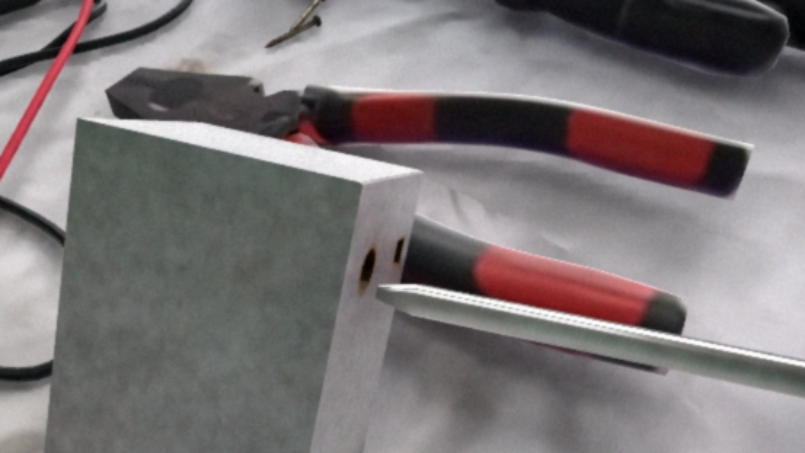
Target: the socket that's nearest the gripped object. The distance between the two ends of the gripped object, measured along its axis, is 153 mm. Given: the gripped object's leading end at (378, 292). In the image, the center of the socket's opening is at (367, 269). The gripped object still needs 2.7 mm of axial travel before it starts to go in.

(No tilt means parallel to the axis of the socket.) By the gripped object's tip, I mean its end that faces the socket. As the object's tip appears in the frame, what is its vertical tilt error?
Tip tilted down

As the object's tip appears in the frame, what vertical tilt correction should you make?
Tip tilted up

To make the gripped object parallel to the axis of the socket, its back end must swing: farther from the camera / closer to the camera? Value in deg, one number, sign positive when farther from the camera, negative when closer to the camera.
3.1

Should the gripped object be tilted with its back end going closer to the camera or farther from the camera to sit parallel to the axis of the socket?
Farther
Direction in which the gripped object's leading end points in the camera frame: [-0.92, -0.19, 0.35]
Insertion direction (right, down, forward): [-0.92, -0.25, 0.30]
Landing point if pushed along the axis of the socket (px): (362, 287)
